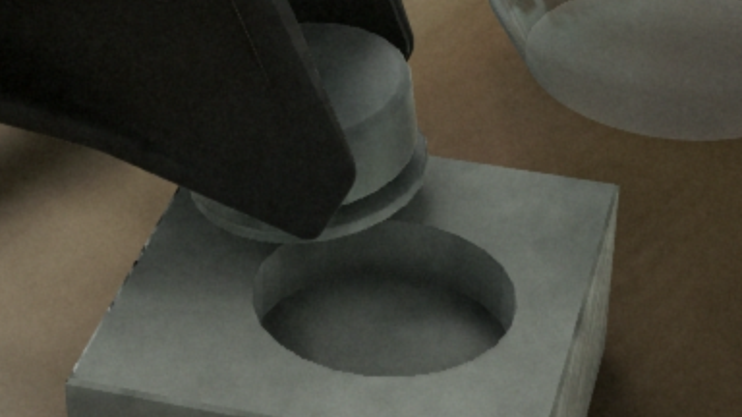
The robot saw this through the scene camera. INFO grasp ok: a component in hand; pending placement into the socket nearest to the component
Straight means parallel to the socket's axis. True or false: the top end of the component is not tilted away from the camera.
True
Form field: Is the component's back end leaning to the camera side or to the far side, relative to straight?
The back end leans 3° to the camera side.
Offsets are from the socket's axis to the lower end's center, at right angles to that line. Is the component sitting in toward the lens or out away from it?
out
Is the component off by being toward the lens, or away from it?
Away from the lens, 22.2 mm.
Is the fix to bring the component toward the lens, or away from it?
Toward the lens, 22.2 mm.
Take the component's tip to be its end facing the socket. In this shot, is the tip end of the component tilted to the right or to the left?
It's tilted to the right.
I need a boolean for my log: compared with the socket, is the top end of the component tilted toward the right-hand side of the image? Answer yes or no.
no
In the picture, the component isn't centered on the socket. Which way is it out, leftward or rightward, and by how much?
Leftward, 9.4 mm
